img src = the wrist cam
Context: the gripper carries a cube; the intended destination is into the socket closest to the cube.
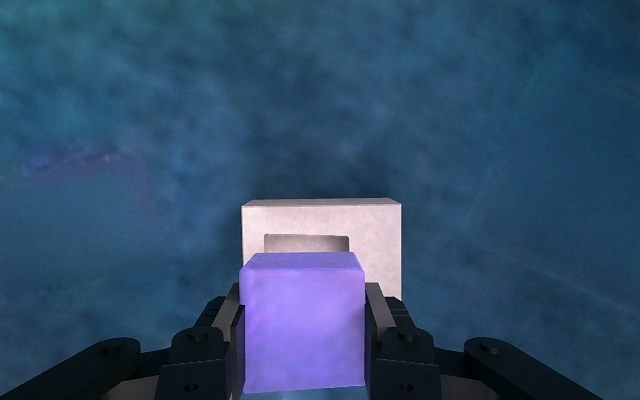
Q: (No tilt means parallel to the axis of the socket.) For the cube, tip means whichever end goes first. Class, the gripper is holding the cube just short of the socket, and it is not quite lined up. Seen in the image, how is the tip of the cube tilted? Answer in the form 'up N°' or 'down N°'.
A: down 2°
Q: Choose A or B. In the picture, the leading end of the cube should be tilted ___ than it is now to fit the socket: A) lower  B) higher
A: B
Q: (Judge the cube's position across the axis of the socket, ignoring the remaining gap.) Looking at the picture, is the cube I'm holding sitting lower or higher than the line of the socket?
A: higher
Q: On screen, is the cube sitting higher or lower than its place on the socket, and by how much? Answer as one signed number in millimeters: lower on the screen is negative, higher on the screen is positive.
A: +5.6 mm
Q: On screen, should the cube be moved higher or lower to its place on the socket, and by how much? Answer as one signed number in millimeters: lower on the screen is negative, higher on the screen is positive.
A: -5.6 mm
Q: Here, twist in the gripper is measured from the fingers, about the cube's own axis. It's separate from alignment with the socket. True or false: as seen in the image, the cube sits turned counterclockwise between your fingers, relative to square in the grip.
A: True
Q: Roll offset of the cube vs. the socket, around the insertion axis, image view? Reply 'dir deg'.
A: ccw 2
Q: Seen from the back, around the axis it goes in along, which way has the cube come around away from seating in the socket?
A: Counterclockwise
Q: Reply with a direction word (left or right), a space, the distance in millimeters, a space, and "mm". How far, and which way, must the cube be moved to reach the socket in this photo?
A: left 1.1 mm
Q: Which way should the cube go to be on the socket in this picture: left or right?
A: left
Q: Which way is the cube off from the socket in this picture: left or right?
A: right
